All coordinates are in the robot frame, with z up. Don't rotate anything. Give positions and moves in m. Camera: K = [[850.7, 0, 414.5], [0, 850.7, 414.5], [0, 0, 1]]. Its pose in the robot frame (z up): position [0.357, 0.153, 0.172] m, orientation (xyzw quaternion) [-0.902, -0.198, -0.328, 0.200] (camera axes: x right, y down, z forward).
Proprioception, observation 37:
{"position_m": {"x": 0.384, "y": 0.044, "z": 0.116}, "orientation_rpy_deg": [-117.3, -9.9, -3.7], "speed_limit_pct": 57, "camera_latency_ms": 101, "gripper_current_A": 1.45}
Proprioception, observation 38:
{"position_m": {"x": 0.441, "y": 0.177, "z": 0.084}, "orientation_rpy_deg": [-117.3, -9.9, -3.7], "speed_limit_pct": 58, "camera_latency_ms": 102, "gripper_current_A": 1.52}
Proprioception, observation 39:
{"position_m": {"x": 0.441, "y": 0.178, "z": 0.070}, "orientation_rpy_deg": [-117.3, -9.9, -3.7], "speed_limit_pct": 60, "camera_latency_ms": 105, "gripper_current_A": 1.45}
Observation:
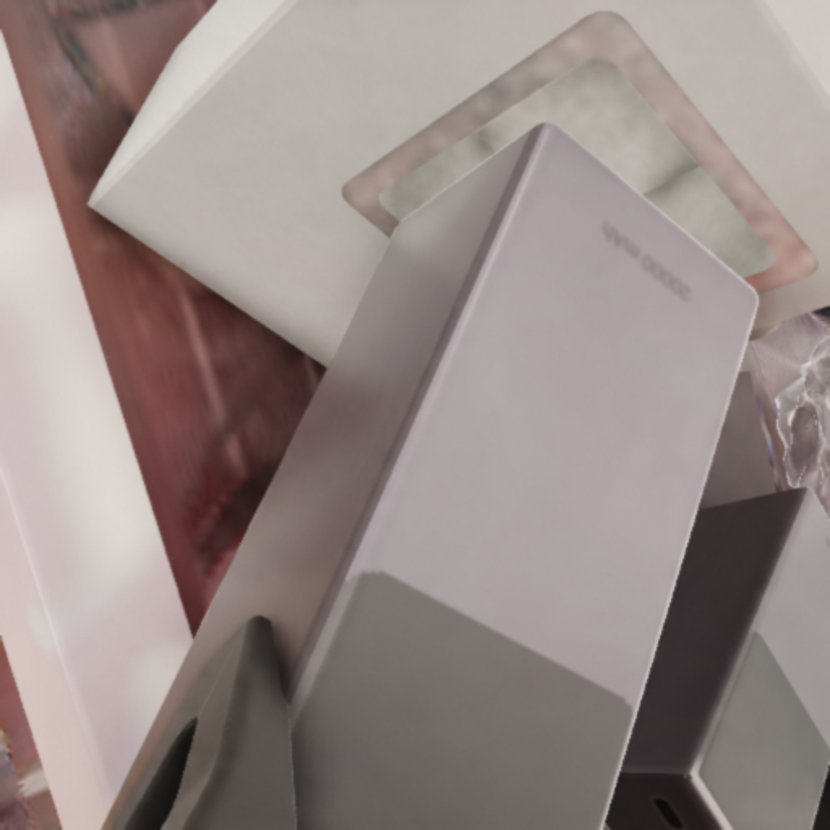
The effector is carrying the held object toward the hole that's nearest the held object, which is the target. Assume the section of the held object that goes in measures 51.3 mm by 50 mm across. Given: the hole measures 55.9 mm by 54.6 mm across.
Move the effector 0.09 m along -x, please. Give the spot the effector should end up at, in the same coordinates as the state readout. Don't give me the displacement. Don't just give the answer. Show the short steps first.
Now at {"x": 0.441, "y": 0.178, "z": 0.070}
Move by {"x": -0.090, "y": 0.000, "z": 0.000}
x: 0.441 - 0.090 = 0.351
y: 0.178 + 0.000 = 0.178
z: 0.070 + 0.000 = 0.070
So: {"x": 0.351, "y": 0.178, "z": 0.070}
